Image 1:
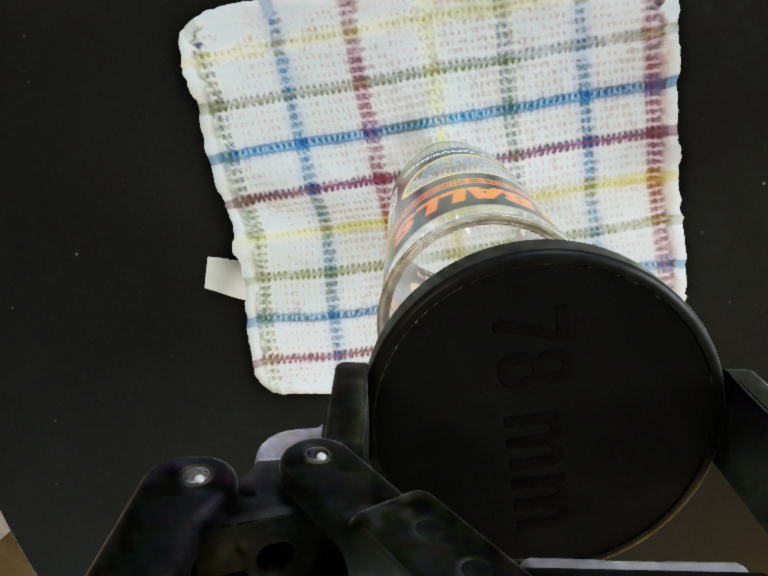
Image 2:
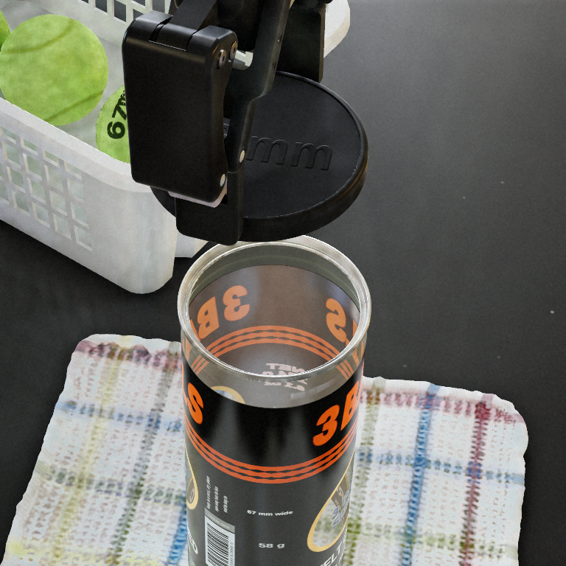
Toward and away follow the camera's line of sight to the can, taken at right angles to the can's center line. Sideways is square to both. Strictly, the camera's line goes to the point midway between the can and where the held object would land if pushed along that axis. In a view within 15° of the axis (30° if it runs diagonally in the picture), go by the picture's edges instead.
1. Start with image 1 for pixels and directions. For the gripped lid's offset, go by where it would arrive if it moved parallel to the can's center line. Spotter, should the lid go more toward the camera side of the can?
No
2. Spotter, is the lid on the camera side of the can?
Yes
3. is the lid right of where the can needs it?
yes
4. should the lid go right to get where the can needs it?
no
